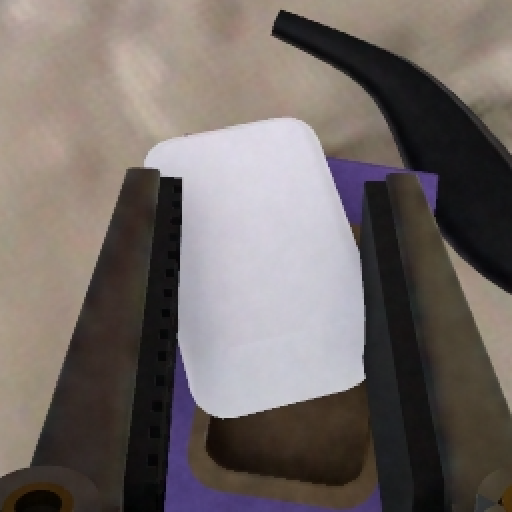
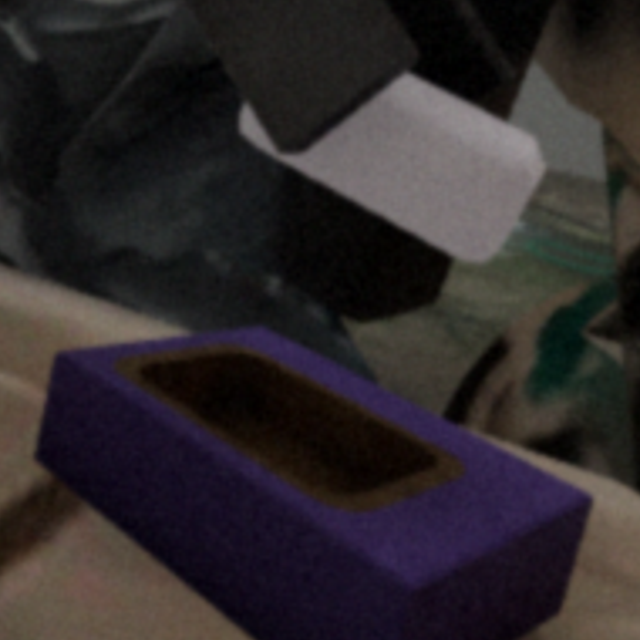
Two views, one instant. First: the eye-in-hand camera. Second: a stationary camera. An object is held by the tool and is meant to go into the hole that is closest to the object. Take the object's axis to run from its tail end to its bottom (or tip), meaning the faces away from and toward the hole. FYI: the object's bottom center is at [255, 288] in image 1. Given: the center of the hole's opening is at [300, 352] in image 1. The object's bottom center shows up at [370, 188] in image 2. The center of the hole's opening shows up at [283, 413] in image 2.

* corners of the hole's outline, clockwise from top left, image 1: [243, 225], [394, 249], [363, 490], [198, 465]
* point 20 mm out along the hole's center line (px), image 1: [307, 320]
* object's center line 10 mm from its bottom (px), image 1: [258, 251]
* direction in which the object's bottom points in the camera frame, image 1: [-0.11, 0.66, 0.74]
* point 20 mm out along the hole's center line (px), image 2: [314, 281]
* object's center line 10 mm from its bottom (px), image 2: [401, 127]
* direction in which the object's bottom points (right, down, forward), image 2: [-0.40, 0.87, 0.30]
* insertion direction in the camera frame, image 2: [-0.21, 0.96, 0.15]
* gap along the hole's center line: 33.8 mm
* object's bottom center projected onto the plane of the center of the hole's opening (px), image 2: [317, 403]
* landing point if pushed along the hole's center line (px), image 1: [250, 347]
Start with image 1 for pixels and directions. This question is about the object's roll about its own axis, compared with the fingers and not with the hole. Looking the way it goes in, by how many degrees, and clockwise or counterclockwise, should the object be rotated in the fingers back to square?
It should be rotated 15° clockwise back to square.
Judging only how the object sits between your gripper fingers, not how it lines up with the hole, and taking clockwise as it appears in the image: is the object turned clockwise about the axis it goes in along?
No
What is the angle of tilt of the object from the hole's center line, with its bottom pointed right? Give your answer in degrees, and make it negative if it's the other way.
0
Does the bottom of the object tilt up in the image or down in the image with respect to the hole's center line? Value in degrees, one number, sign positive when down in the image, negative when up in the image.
15
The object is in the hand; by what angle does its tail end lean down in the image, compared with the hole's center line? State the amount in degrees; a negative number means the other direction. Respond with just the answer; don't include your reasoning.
-15
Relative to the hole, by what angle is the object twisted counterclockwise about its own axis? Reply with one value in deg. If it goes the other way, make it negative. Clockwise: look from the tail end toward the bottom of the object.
24
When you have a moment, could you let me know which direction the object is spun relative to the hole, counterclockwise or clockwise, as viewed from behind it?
Counterclockwise
